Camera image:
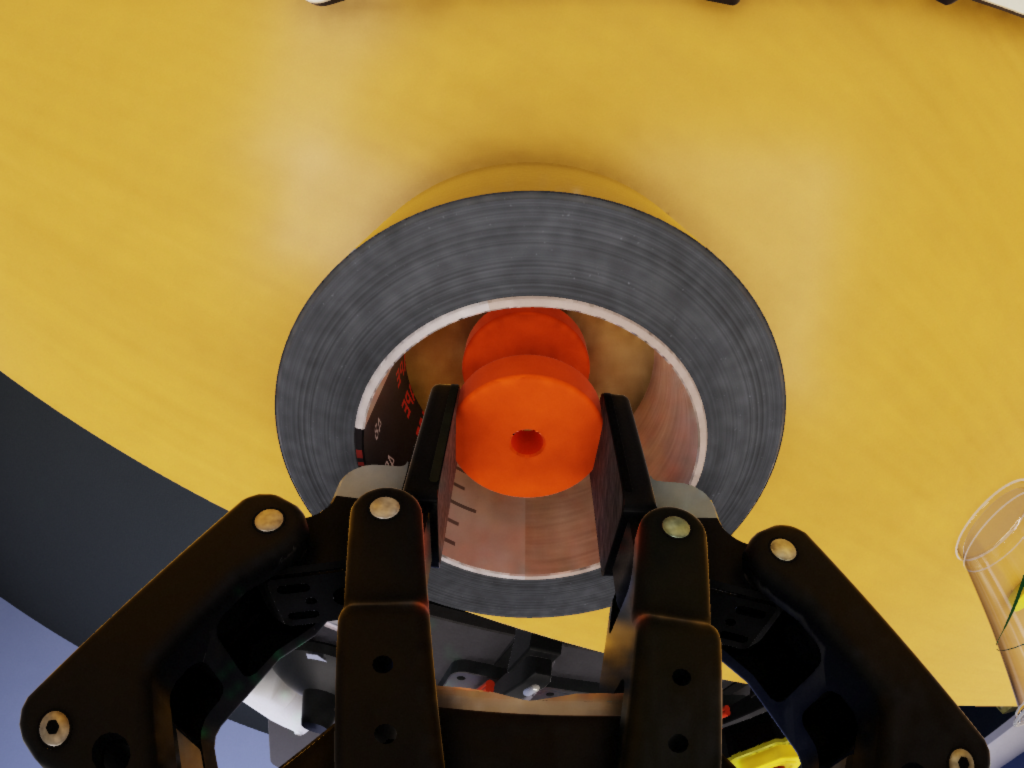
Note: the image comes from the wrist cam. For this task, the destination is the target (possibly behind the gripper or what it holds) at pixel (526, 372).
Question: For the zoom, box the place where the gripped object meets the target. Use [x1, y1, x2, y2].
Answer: [340, 230, 640, 530]
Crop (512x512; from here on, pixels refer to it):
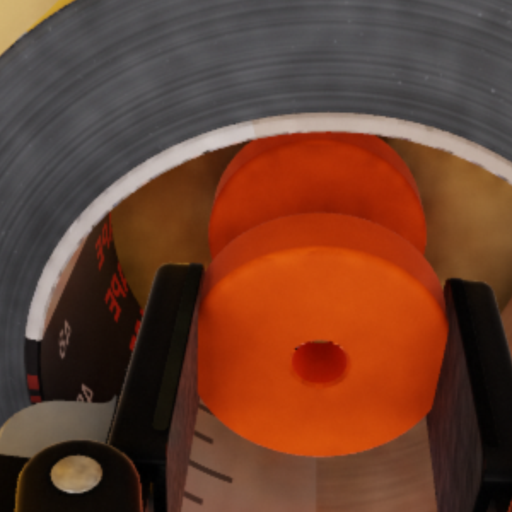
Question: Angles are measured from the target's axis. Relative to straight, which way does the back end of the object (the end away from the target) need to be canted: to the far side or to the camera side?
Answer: Camera side
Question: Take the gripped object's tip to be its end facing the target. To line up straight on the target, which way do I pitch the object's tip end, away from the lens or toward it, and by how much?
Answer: Away from the lens, 3°
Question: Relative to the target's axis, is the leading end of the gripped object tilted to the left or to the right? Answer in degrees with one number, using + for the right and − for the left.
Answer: 1
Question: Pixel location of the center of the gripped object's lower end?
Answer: [319, 320]
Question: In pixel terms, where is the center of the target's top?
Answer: [317, 243]
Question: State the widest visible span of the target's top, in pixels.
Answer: 219 px
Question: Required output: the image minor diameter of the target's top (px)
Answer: 191 px
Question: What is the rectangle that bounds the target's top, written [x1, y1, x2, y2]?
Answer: [208, 140, 426, 332]
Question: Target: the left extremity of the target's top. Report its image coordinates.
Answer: [207, 243]
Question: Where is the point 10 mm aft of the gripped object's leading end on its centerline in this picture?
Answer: [319, 364]
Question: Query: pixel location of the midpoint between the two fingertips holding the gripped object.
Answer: [319, 327]
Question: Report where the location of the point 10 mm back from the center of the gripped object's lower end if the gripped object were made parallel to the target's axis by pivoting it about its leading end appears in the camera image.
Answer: [320, 361]
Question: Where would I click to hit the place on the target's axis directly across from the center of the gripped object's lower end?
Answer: [317, 319]
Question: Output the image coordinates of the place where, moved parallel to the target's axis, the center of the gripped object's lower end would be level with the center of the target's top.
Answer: [319, 243]
